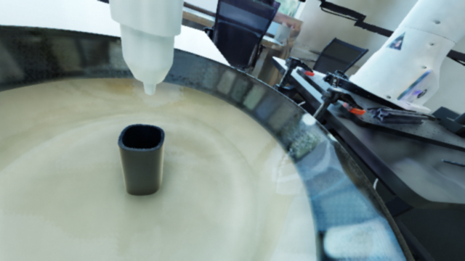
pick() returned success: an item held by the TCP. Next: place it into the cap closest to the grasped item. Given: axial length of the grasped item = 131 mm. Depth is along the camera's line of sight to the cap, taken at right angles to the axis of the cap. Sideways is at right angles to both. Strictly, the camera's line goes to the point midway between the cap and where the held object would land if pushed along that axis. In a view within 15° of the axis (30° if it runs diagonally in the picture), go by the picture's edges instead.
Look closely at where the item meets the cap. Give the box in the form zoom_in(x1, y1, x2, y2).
zoom_in(0, 10, 230, 240)
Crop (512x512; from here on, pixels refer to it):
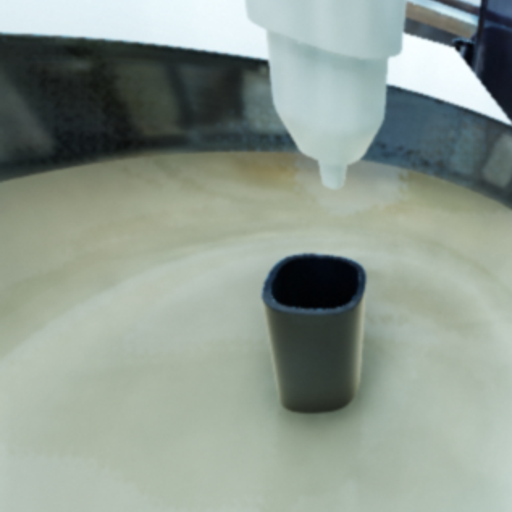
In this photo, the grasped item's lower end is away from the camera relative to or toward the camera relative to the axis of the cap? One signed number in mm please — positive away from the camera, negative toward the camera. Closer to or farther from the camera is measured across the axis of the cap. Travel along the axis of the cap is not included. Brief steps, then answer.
Leading end at x=333, y=187, cap at x=317, y=281
Gap along the axis ≈ 18.2 mm
Pushed straight in, it lands at x=333, y=261
Its miss has a component of 20.2 px away from the camera
Scale that way ≈ 3.18 px/mm
Offset = 20.2 / 3.18 = 6.4 mm
Answer: 6.4
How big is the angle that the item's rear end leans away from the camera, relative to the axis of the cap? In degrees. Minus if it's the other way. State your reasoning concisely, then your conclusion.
If it were straight, the item would be seen about 60° from end-on
It's seen about 60° from end-on
Its rear end leans 60 - 60 = 0°
Answer: 0
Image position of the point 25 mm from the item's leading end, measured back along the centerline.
x=331, y=36
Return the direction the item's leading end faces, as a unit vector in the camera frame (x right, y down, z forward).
[-0.29, 0.75, 0.60]
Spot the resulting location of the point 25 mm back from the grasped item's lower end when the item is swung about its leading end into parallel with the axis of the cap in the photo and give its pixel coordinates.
x=333, y=36
